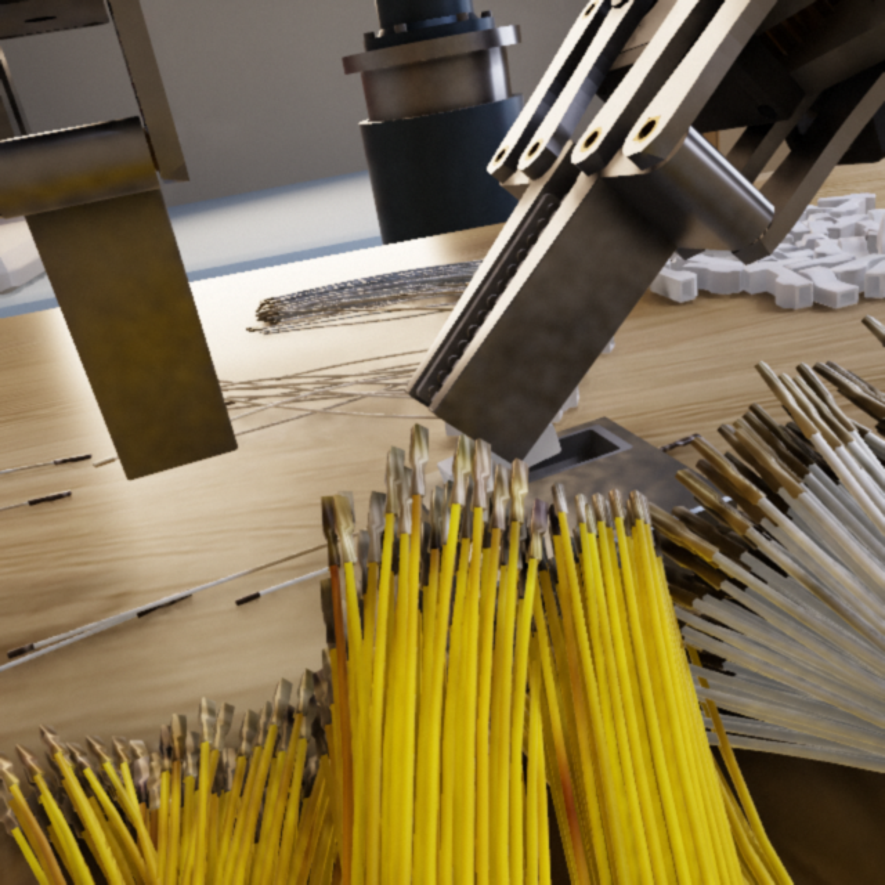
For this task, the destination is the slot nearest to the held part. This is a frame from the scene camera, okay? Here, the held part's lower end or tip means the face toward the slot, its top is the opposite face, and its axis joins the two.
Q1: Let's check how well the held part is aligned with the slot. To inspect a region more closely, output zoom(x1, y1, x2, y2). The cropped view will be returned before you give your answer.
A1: zoom(260, 210, 650, 600)
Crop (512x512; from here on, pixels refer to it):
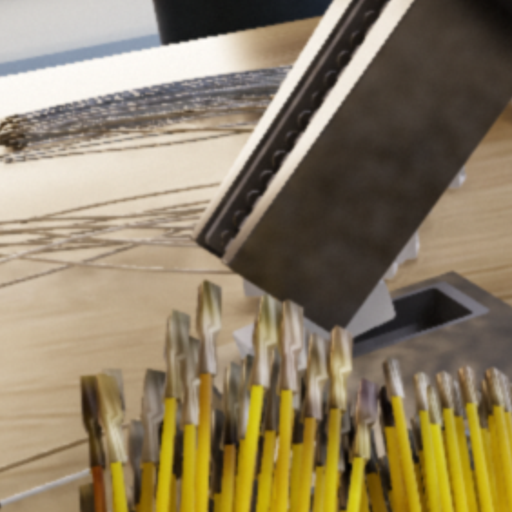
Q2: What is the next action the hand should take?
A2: Tilt the held part's top 10° right and 3° closer to the camera, pivoting on its lower end. Move the held part 11.2 mm right and 8.5 mm farther from the camera. Then slide it straight in.
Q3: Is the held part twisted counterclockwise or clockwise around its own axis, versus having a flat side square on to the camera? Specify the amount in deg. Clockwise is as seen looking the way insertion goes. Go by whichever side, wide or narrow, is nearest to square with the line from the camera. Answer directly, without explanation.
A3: counterclockwise, 14°
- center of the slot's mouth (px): (380, 324)
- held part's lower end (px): (319, 341)
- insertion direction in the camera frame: [0.16, 0.89, 0.42]
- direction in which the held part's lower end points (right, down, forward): [0.33, 0.87, 0.36]
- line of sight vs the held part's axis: 66°
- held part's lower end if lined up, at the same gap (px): (379, 311)
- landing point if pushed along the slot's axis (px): (321, 354)
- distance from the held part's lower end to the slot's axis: 14.1 mm
